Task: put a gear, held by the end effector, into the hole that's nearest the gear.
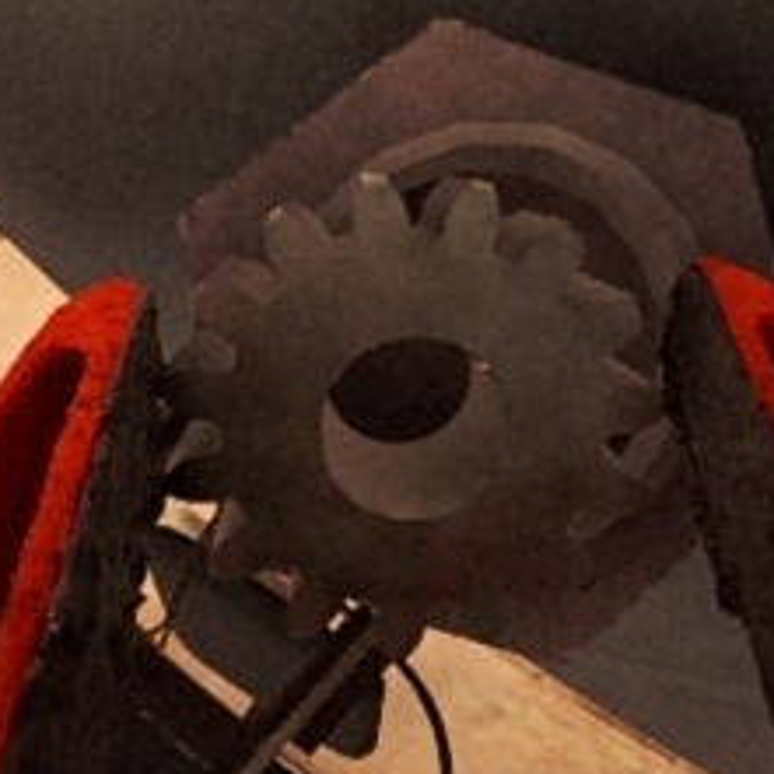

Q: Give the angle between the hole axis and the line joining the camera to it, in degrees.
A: 8

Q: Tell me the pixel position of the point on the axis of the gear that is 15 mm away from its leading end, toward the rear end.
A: [406, 403]

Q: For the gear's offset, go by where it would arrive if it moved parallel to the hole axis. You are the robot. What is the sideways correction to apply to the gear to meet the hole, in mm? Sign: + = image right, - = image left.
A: +11.5 mm

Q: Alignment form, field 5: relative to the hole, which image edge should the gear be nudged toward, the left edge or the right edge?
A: Right edge

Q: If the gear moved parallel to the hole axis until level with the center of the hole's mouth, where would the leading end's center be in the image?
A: [395, 375]

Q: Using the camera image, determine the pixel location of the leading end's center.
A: [397, 373]

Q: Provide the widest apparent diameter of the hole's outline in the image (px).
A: 398

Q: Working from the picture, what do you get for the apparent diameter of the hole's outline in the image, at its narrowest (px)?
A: 387

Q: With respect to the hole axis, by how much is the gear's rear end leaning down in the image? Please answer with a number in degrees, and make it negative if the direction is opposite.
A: 13

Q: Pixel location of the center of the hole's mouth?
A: [501, 336]

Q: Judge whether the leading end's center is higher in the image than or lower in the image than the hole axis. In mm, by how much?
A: 4.0 mm lower

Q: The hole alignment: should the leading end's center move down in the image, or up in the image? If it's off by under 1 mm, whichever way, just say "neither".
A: Up
